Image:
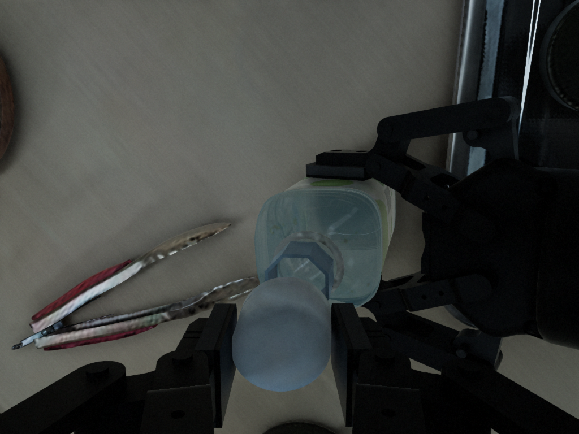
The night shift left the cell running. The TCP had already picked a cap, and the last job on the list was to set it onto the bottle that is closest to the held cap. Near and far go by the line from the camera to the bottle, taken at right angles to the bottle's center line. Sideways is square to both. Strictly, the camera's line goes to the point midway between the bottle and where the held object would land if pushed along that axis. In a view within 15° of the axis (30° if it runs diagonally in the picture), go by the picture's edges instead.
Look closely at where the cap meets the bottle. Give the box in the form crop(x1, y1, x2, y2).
crop(190, 210, 350, 370)
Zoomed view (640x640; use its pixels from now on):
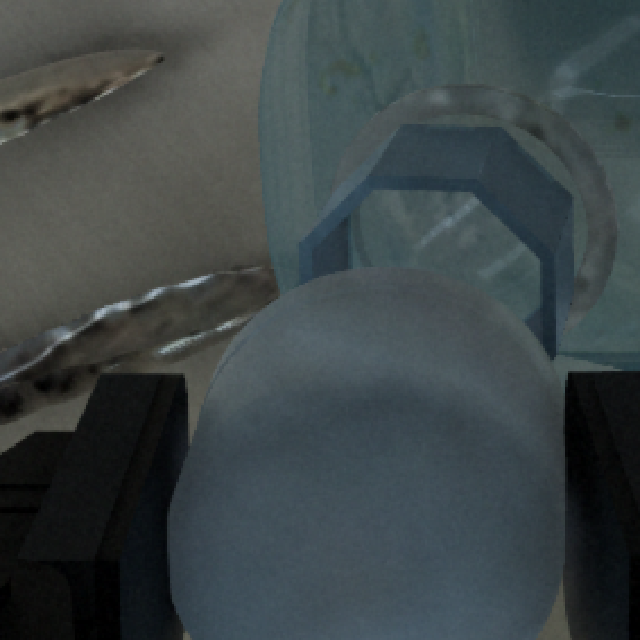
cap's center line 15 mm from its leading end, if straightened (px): (347, 517)
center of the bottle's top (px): (427, 300)
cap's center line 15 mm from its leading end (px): (385, 526)
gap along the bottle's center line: 21.8 mm
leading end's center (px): (384, 431)
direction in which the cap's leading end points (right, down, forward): [-0.01, -0.30, 0.96]
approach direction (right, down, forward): [0.19, -0.25, 0.95]
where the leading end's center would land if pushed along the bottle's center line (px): (428, 331)
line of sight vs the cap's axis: 30°
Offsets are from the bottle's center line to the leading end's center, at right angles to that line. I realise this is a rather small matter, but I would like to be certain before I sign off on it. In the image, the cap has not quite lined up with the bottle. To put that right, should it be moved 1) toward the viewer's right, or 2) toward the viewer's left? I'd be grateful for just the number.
2
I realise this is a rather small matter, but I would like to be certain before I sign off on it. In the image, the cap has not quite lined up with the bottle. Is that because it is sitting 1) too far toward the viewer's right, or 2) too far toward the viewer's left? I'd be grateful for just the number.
1
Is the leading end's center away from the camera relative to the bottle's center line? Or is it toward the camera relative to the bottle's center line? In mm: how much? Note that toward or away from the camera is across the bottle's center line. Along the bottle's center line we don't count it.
away, 3.0 mm
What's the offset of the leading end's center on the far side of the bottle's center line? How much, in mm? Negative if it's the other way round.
3.0
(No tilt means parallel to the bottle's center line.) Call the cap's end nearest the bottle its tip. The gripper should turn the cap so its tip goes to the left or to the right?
So the tip goes to the right.
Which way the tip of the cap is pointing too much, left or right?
It points too much to the left.
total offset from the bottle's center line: 3.3 mm
